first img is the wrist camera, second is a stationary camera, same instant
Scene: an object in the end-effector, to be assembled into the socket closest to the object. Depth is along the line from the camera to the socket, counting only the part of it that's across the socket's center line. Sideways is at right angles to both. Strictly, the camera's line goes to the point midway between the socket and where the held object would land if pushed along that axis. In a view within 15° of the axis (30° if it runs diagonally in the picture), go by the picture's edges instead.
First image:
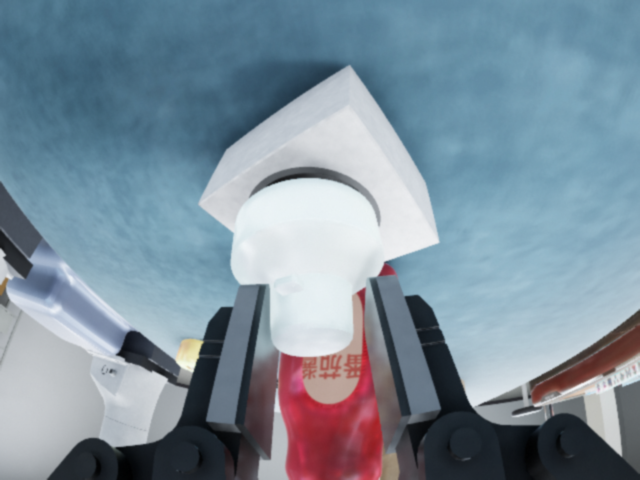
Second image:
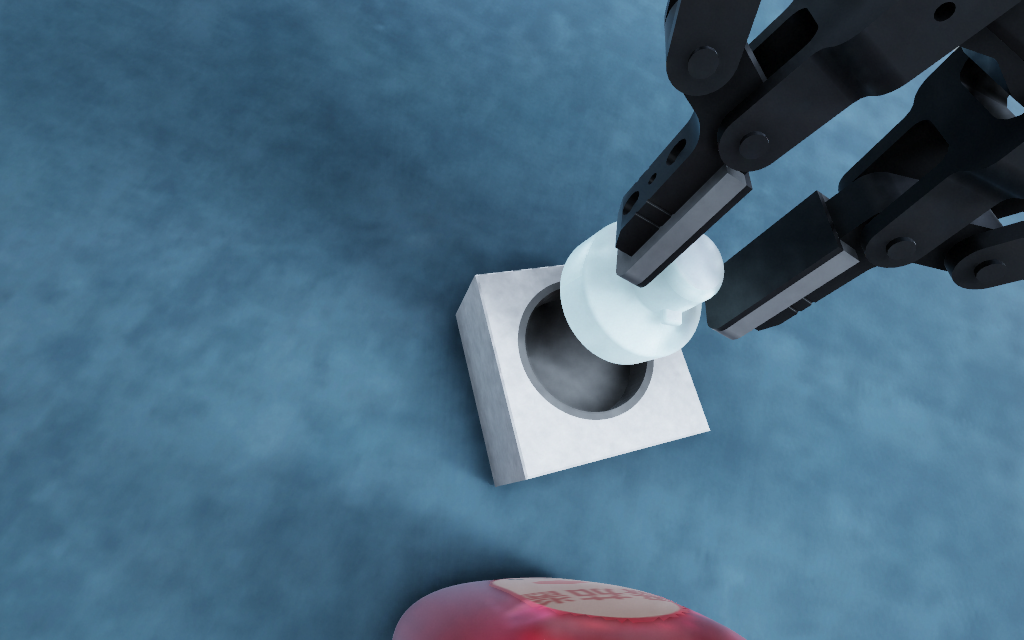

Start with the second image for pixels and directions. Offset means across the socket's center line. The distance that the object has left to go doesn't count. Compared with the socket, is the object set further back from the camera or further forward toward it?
Further back

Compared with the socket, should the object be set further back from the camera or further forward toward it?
Further forward

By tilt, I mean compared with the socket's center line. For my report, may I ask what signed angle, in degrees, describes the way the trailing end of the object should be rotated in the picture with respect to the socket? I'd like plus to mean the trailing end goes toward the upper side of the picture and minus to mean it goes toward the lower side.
+9°

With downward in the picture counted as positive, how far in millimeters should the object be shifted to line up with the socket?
+6 mm

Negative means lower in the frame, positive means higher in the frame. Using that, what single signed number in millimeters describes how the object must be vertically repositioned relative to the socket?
-6 mm

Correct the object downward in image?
Yes

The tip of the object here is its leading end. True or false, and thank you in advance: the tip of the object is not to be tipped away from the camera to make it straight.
False

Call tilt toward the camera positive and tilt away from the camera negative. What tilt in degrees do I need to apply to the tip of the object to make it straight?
-2°
